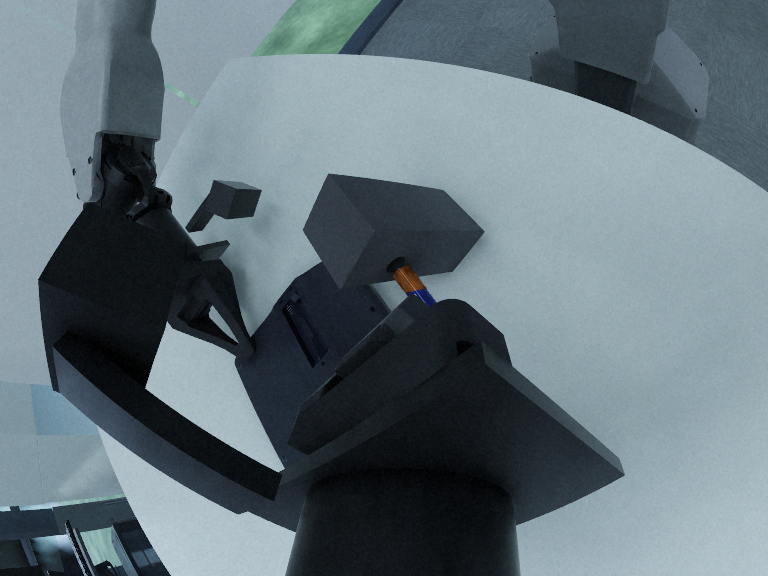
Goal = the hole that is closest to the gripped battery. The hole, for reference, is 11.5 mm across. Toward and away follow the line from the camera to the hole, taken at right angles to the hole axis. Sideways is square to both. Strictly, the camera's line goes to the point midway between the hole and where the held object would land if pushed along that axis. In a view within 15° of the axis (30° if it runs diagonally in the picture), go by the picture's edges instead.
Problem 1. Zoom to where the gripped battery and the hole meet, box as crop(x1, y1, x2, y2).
crop(350, 230, 450, 330)
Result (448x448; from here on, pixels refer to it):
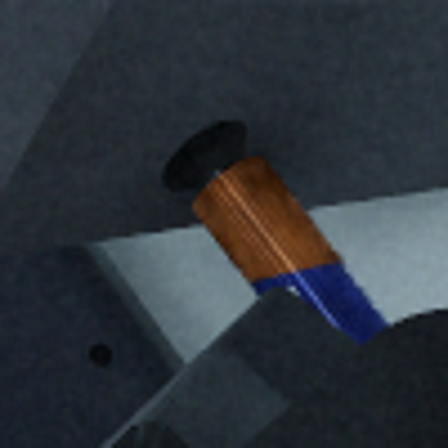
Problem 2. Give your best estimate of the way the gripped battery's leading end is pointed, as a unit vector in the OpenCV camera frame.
[-0.58, -0.78, 0.24]
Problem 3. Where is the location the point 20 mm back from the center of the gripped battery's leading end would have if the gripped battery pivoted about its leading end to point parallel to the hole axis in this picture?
(320, 303)
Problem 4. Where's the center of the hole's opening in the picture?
(205, 155)
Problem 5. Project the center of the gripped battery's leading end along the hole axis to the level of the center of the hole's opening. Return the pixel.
(218, 171)
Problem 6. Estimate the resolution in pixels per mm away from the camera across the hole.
4.0
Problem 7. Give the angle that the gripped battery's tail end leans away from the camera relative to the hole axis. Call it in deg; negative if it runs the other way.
10
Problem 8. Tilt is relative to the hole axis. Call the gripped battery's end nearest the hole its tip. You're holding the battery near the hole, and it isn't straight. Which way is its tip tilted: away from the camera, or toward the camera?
toward
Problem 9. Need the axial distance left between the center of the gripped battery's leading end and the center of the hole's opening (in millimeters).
0 mm
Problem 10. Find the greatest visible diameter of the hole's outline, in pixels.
102 px
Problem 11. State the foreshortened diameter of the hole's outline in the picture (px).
45 px
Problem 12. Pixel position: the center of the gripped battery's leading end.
(220, 174)
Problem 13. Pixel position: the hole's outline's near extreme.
(190, 137)
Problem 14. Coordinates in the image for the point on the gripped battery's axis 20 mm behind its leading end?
(325, 310)
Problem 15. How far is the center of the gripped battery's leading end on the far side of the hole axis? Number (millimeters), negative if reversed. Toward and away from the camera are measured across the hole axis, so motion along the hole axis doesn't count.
5
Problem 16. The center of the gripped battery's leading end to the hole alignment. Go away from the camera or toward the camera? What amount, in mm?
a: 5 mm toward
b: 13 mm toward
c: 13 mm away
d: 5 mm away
a
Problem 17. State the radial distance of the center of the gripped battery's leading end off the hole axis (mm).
5 mm
